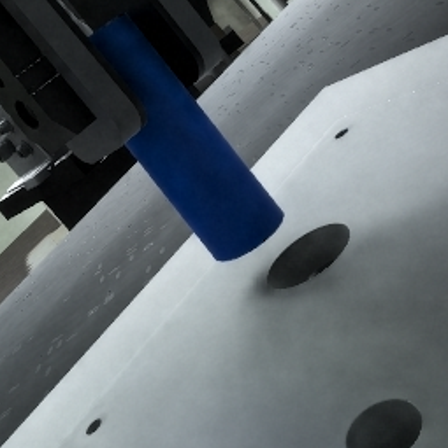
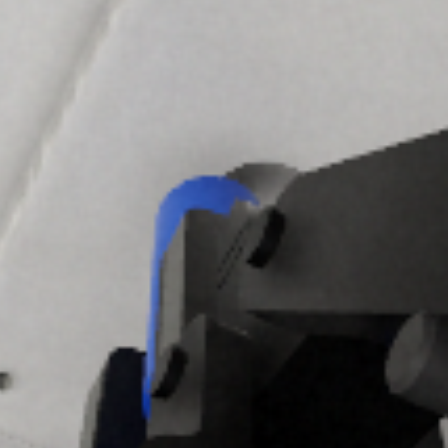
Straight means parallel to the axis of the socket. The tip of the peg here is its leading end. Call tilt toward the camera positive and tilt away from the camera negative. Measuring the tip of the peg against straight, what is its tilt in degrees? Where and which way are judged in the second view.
-4°
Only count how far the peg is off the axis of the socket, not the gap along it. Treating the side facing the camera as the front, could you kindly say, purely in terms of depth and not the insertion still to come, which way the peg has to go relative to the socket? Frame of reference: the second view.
Toward the back
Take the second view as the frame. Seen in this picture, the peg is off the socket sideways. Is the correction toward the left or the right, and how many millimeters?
Toward the right, 8 mm
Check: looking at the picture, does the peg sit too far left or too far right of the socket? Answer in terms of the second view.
Too far left
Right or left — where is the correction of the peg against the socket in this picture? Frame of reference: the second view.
Right
